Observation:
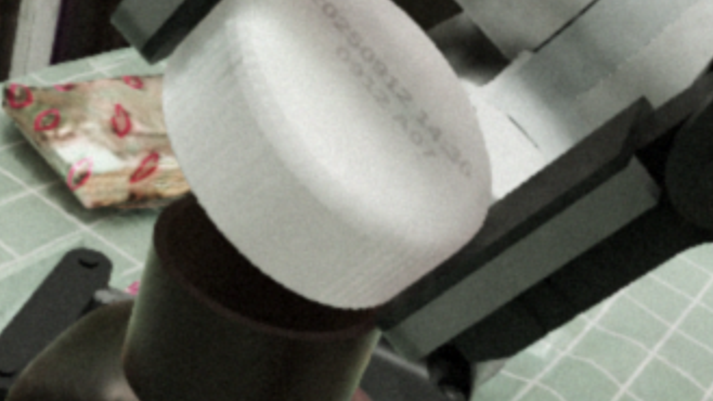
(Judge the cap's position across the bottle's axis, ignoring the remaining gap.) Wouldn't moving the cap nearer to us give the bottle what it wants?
No
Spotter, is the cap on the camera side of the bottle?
Yes
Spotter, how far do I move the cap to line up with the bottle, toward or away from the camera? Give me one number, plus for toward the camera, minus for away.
-2 mm
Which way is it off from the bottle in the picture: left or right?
Left
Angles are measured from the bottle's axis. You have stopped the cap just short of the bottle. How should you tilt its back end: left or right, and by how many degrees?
Left, 25°
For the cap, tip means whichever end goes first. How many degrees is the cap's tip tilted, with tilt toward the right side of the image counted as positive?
-25°
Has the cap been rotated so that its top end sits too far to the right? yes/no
yes
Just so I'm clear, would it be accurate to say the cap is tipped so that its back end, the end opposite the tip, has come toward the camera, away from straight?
Yes
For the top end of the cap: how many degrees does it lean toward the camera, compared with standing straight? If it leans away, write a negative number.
+11°
